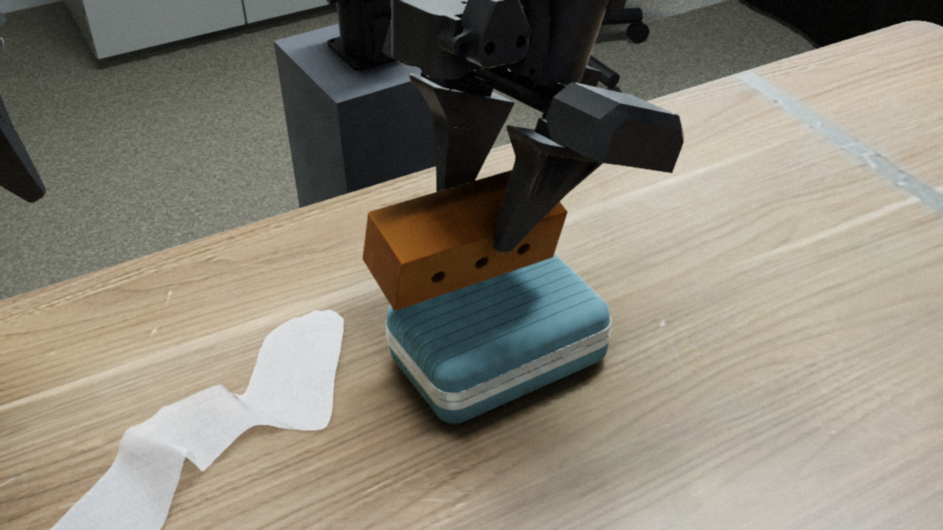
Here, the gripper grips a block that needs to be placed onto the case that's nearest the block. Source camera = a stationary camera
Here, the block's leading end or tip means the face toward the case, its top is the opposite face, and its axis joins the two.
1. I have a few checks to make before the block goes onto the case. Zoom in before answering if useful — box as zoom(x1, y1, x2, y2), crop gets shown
zoom(240, 110, 660, 530)
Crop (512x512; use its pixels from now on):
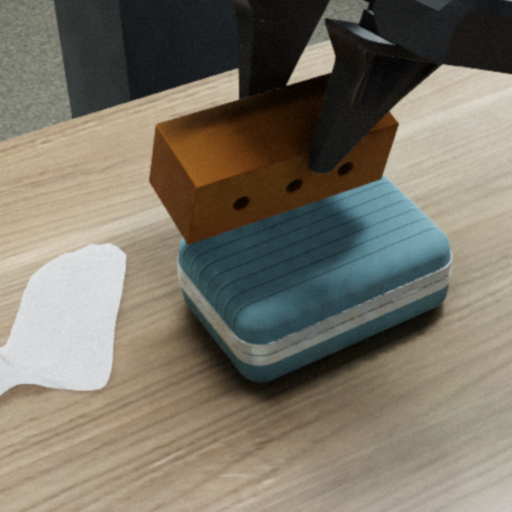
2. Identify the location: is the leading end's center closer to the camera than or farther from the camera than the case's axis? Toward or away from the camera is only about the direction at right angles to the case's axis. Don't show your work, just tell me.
Farther
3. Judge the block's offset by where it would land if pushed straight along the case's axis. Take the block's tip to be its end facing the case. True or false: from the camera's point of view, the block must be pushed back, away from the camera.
False
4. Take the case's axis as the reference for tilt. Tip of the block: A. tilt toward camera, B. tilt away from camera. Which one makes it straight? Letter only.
A
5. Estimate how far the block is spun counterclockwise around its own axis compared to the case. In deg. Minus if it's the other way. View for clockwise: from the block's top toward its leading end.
0
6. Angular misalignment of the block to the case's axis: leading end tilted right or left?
Left
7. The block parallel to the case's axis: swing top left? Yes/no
Yes
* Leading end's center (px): (267, 180)
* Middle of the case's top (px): (313, 236)
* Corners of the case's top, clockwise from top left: (181, 233), (369, 163), (448, 238), (250, 320)
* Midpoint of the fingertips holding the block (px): (287, 150)
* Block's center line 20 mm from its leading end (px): (273, 152)
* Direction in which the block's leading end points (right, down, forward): [-0.15, 0.65, 0.75]
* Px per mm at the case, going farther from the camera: 1.4
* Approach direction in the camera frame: [0.03, 0.79, 0.62]
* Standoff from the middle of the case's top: 29 mm
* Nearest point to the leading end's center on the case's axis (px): (313, 188)
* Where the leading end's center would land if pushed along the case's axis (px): (269, 227)
